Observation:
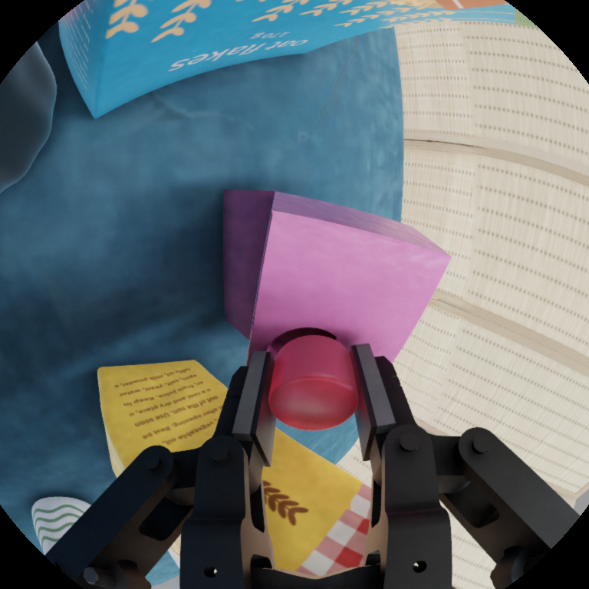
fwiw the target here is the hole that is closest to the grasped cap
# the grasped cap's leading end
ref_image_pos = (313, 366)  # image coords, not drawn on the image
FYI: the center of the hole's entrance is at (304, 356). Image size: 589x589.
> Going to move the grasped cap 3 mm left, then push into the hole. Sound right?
No. Swing the grasped cap's tail end 5° right and 9° farther from the camera, pivoting on its leading end. Then make that move, and slide it straight in.
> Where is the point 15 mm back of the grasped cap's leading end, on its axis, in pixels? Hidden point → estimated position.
(313, 395)
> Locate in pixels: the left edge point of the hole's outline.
(266, 360)
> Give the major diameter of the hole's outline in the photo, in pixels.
77
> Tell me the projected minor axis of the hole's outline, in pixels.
52
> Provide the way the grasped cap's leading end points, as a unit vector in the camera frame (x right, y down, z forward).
[0.06, -0.41, 0.91]
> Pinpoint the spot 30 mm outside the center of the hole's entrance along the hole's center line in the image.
(311, 423)
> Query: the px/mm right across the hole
2.5
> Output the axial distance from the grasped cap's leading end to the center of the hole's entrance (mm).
6
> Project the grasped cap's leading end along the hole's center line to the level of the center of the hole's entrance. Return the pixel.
(312, 356)
